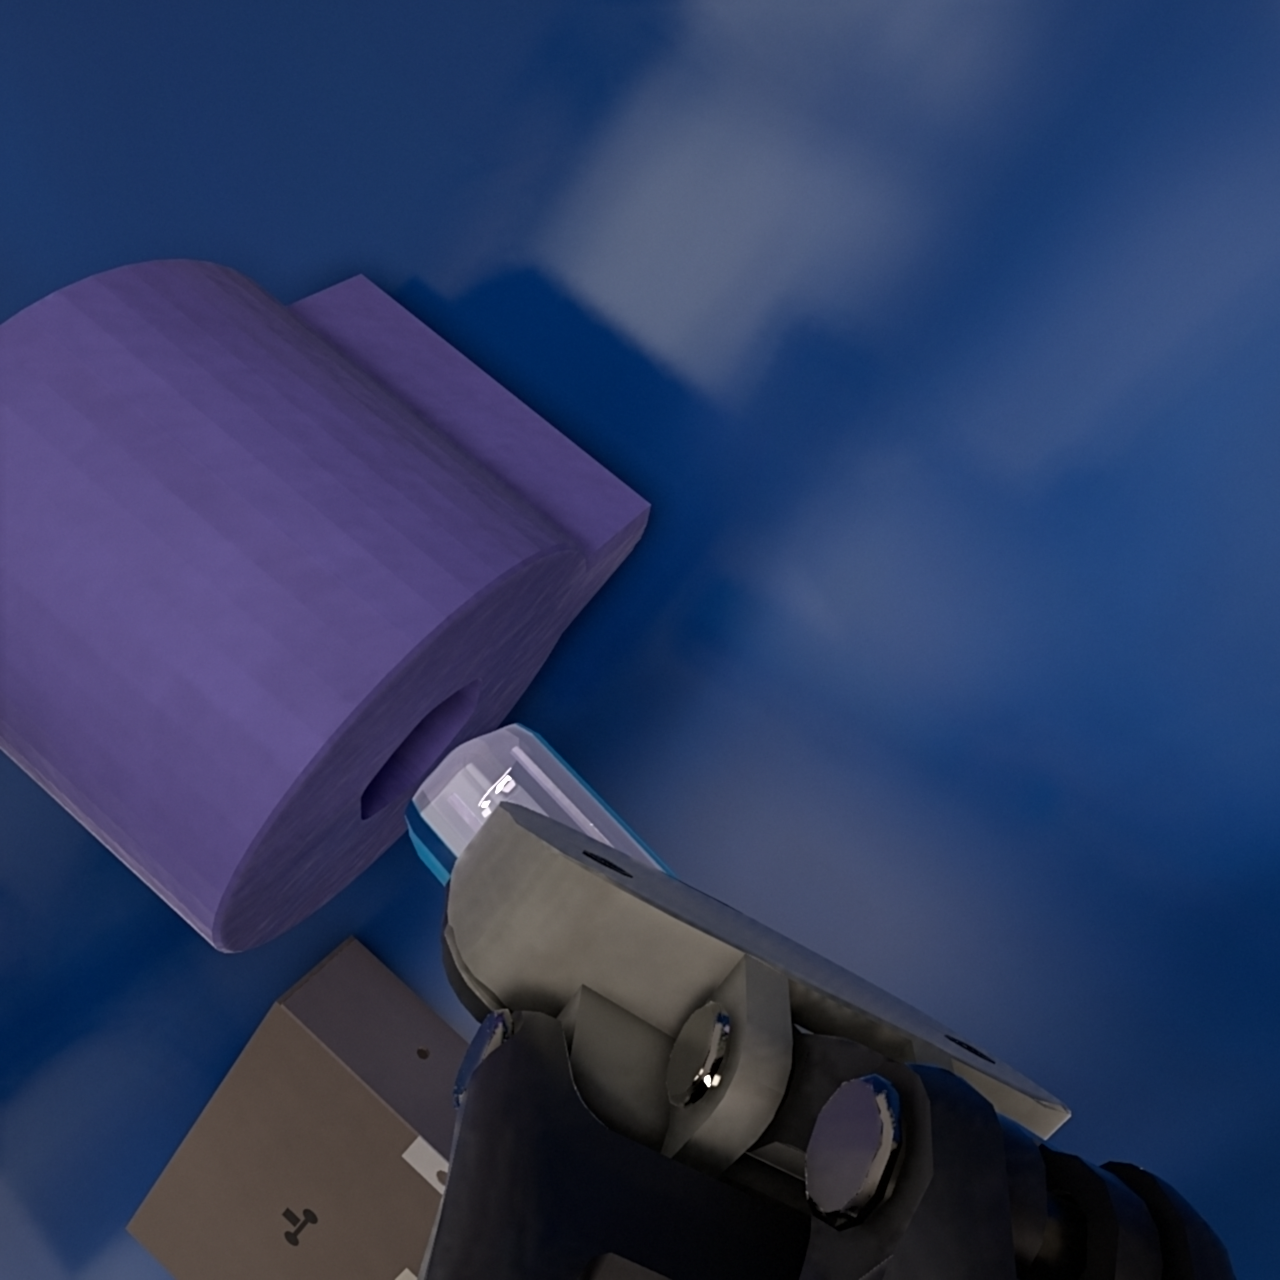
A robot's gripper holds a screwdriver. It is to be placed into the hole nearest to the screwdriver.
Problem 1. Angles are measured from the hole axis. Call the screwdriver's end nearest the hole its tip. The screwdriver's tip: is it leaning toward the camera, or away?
away

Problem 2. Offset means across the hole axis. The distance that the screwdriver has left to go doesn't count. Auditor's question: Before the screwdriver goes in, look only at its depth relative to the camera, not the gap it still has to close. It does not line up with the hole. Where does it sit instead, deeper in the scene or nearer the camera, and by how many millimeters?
Deeper in the scene, 1.6 mm

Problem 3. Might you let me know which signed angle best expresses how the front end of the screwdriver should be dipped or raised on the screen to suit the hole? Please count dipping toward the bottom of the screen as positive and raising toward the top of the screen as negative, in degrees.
+6.4°

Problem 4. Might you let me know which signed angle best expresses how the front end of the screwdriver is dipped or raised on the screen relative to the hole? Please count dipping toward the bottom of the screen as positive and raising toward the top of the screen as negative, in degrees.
-6.4°

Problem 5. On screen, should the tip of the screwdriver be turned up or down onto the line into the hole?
down

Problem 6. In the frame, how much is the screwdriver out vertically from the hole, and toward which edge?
0.9 mm, toward the top edge
